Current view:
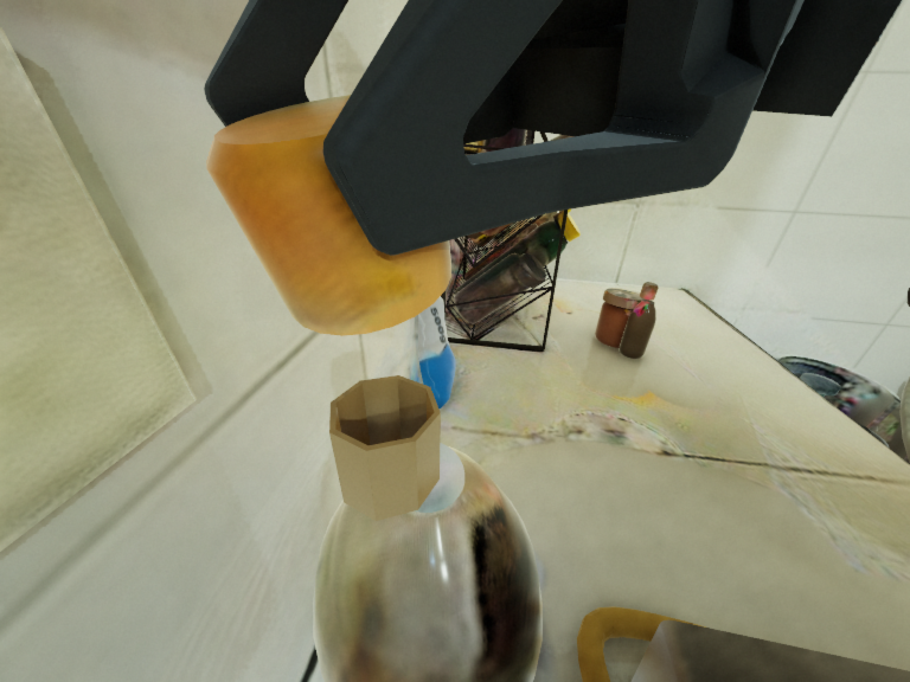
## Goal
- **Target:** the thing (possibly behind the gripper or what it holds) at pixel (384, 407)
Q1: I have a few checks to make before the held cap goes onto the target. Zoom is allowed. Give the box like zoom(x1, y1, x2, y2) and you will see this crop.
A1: zoom(40, 50, 600, 610)
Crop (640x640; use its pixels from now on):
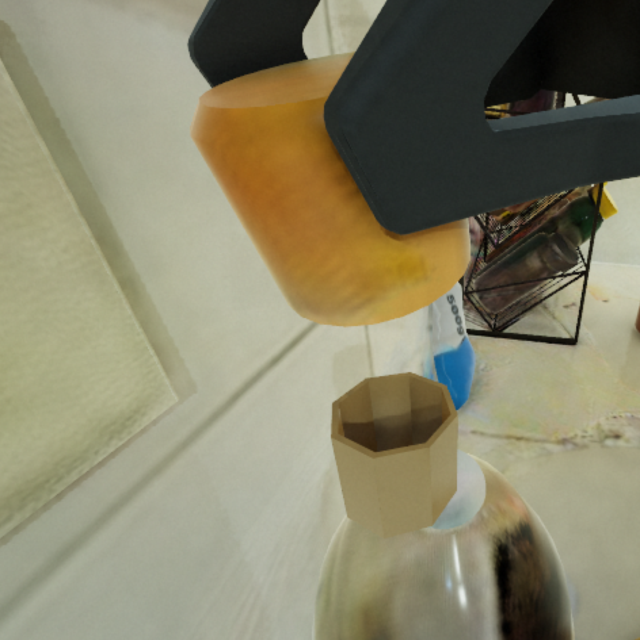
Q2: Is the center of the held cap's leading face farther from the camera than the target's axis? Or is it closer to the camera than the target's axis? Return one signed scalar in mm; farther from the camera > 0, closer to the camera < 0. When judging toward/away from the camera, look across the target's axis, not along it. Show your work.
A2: Leading end at (378, 261), target at (394, 409)
Gap along the axis ≈ 34.4 mm
Pushed straight on, it lands at (392, 409)
Its miss has a component of 0.0 px closer to the camera
Scale that way ≈ 2.94 px/mm
Offset = 0.0 / 2.94 = 0.0 mm
So: 0.0
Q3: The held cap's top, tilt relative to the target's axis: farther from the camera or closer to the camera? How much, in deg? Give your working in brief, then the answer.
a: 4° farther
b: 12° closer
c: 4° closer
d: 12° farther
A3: If it were straight, the held cap would be seen about 71° from end-on
It's seen about 59° from end-on
Its top leans 71 - 59 = 12° closer to the camera, so its leading end points farther from the camera
So: b
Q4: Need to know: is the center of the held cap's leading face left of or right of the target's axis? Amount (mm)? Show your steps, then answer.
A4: Leading end at (378, 261), target at (394, 409)
Gap along the axis ≈ 34.4 mm
Pushed straight on, it lands at (392, 409)
Its miss has a component of 1.6 px left
Scale that way ≈ 4.6 px/mm
Offset = 1.6 / 4.6 = 0.3 mm
So: left, 0.3 mm
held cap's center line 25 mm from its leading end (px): (325, 103)
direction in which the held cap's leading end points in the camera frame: [0.11, 0.71, 0.70]
